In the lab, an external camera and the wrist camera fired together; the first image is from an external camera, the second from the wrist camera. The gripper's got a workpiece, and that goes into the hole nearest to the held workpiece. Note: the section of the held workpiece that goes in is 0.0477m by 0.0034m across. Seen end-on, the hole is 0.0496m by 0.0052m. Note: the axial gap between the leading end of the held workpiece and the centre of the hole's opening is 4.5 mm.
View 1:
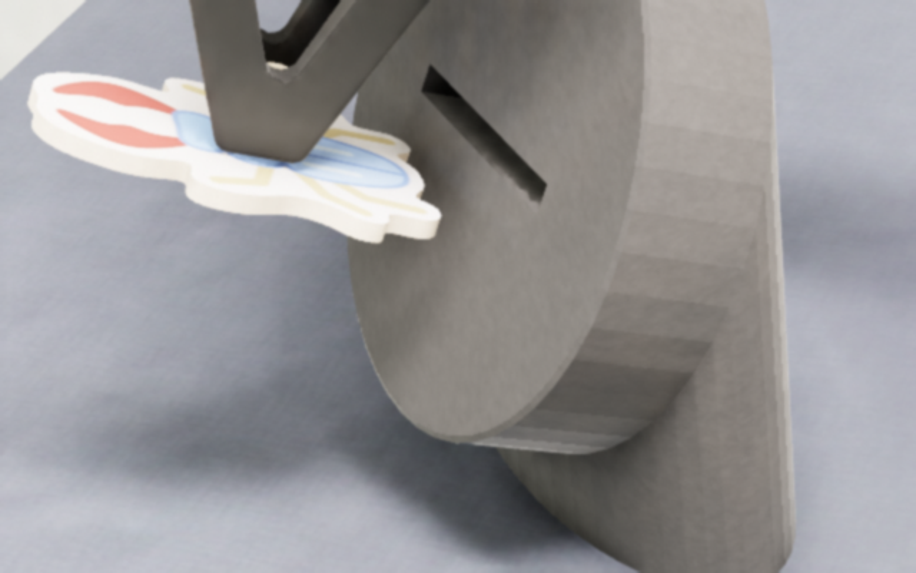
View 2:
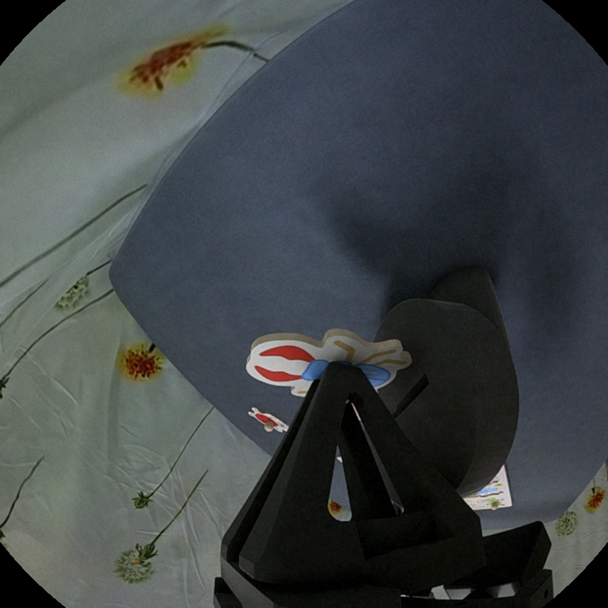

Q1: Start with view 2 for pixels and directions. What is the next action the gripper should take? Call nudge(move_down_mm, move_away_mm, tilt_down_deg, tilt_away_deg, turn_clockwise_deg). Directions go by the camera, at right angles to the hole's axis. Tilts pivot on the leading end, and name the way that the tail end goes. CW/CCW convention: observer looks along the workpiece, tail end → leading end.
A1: nudge(13.8, -1.5, 6, 9, -1)
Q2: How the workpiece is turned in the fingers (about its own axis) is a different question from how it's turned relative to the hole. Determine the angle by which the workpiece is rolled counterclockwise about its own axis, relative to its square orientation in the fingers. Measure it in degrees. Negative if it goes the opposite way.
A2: -0.3
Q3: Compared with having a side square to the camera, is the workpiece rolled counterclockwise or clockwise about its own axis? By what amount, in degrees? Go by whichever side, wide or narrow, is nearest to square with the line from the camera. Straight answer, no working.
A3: Counterclockwise, 35.5°
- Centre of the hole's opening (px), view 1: (481, 135)
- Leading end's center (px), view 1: (422, 188)
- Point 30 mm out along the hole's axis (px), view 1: (316, 109)
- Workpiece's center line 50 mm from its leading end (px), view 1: (130, 127)
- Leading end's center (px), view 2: (391, 378)
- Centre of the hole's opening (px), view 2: (401, 406)
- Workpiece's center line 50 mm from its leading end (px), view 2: (289, 362)
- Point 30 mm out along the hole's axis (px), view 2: (340, 409)
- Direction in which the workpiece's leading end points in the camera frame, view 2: [0.94, 0.23, 0.26]
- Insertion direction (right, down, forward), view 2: [0.99, 0.08, 0.14]
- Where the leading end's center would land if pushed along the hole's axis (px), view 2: (399, 377)
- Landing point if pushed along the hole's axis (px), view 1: (445, 192)
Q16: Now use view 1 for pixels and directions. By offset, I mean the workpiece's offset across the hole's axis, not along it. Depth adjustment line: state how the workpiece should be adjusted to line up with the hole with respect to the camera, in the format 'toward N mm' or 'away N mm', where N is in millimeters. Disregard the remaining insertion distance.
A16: toward 9.5 mm
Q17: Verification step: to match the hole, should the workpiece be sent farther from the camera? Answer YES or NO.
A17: NO
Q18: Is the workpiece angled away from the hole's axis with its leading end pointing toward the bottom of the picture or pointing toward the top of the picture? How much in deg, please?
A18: Down, 3.4°
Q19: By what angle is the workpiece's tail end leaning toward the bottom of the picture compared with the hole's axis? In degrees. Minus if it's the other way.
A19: -3.4
